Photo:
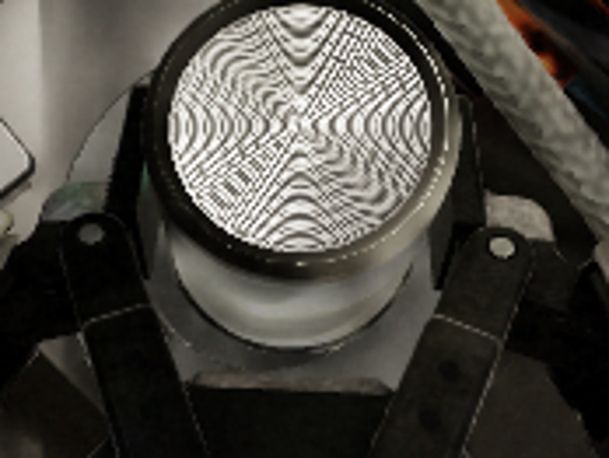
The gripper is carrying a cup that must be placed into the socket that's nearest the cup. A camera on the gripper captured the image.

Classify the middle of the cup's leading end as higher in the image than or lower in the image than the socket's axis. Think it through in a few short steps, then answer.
Bottom at (291,228), socket at (264,238)
Gap along the axis ≈ 3.6 mm
Pushed straight in, it lands at (290,230)
Its miss has a component of 7.9 px toward the top of the picture
Scale that way ≈ 3.87 px/mm
Offset = 7.9 / 3.87 = 2.0 mm
Answer: higher
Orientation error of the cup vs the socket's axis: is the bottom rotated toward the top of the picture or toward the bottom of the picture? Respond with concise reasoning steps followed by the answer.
Bottom at (291,228)
50 mm back along its center line: (296,160)
If it were straight, that would be at (297,186)
The difference has a component of 26.5 px toward the top of the picture
At about 5.02 px/mm, that's 26.5 / 5.02 = 5.3 mm
Its back end leans asin(5.3 / 50) = 6° that way, so its bottom points toward the bottom of the picture
Answer: down
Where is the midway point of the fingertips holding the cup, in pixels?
(296,104)
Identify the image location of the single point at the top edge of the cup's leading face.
(290,111)
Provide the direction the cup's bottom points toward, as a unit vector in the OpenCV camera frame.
[0.02, 0.27, 0.96]
